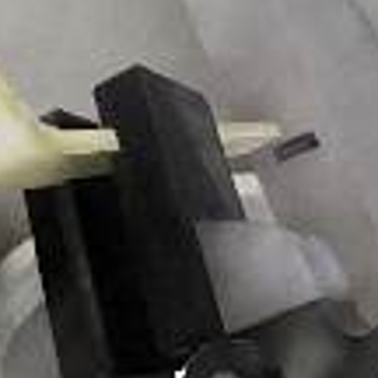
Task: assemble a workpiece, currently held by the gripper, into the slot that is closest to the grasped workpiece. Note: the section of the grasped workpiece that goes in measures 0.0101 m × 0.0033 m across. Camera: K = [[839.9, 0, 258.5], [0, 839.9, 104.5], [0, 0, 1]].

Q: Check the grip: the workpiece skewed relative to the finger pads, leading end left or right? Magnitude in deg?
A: 0 degrees
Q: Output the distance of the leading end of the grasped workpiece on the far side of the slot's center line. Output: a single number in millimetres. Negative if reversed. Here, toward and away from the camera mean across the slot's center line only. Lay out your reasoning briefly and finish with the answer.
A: Leading end at (259, 138), slot at (295, 146)
Gap along the axis ≈ 12.0 mm
Pushed straight in, it lands at (277, 136)
Its miss has a component of 16.2 px away from the camera
Scale that way ≈ 4.19 px/mm
Offset = 16.2 / 4.19 = 3.9 mm
Answer: +3.9
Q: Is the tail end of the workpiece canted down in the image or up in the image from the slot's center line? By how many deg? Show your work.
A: Leading end at (259, 138)
50 mm back along its center line: (161, 147)
If it were straight, that would be at (156, 151)
The difference has a component of 2.9 px up in the image
At about 6.32 px/mm, that's 2.9 / 6.32 = 0.5 mm
Its tail end leans asin(0.5 / 50) = 1° that way, so its leading end points down in the image
Answer: Up, 1 degree
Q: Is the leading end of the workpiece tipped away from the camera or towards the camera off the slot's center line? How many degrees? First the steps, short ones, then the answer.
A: Leading end at (259, 138)
50 mm back along its center line: (161, 147)
If it were straight, that would be at (156, 151)
The difference has a component of 5.7 px towards the camera
At about 5.72 px/mm, that's 5.7 / 5.72 = 1.0 mm
Its tail end leans asin(1.0 / 50) = 1° that way, so its leading end points away from the camera
Answer: Away, 1 degree
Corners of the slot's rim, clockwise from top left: (271, 147), (312, 129), (319, 145), (277, 164)
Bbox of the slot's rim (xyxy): [271, 129, 319, 164]
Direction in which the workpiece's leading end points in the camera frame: [0.31, 0.01, 0.95]
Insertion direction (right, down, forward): [0.33, 0.00, 0.94]
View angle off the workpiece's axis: 18 degrees
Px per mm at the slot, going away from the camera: 4.2
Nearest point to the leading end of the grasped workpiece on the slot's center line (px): (278, 149)
